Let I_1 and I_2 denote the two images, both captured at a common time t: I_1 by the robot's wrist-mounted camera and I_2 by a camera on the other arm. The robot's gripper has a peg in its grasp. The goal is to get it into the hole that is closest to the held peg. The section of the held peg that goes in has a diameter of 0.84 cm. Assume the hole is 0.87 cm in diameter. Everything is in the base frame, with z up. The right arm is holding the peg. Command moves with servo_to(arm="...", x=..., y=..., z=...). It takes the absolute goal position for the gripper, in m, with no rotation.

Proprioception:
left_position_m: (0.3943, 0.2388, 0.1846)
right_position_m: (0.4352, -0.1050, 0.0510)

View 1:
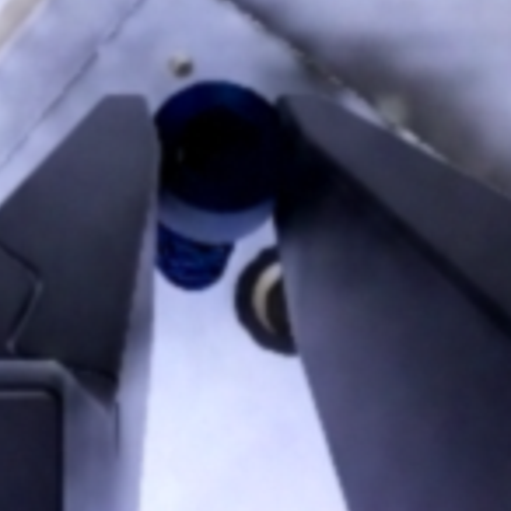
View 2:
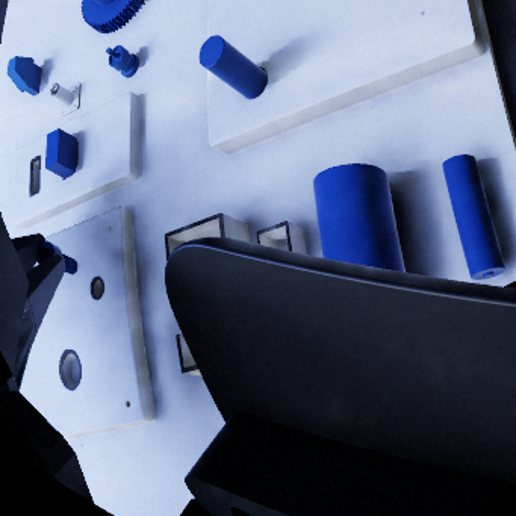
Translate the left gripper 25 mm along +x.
servo_to(arm="left", x=0.4193, y=0.2388, z=0.1846)
